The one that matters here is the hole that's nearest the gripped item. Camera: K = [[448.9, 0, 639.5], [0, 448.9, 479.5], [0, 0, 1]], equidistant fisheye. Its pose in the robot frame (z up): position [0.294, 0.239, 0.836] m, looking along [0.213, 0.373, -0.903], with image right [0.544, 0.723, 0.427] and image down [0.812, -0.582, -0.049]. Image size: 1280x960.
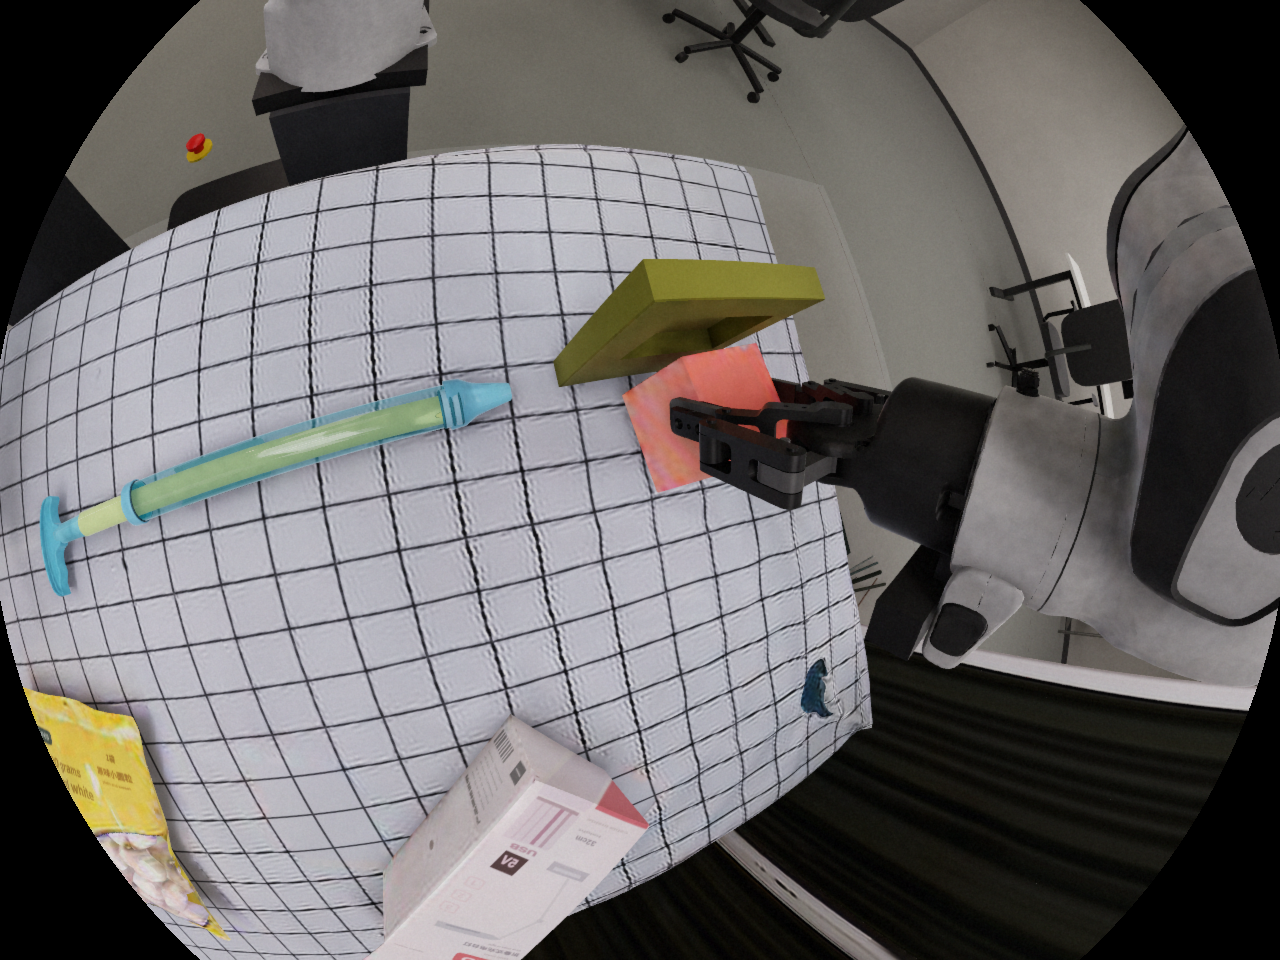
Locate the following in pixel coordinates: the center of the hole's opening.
[696, 336]
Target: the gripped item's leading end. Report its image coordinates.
[689, 367]
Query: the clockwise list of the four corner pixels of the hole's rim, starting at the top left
[619, 359], [673, 320], [777, 315], [711, 348]
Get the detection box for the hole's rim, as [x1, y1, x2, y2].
[619, 315, 777, 359]
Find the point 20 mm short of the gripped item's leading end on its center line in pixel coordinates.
[700, 395]
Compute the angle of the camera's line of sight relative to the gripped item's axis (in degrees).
80 degrees
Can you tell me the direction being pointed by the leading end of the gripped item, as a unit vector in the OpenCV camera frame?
[-0.35, -0.94, -0.02]
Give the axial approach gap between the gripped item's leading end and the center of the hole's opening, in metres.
0.0133 m
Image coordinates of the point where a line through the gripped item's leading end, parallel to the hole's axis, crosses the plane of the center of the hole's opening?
[684, 349]
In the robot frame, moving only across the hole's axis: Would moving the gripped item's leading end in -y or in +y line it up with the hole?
-y
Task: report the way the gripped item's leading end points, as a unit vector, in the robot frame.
[-0.96, 0.28, -0.08]
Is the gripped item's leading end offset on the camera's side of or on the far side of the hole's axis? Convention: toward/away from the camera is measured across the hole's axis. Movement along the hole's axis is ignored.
Far side
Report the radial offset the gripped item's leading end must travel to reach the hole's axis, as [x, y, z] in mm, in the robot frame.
[-3.3, -8.3, 27.8]
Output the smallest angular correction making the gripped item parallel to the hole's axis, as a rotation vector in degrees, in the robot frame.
[2, 4, -5]
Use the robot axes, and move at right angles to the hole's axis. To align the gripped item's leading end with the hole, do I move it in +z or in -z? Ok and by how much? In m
+z, 0.0278 m
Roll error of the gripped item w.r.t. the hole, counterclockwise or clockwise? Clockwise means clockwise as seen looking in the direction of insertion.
Clockwise
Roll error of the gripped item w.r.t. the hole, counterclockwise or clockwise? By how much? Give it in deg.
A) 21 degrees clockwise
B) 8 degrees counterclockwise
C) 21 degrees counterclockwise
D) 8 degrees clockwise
D
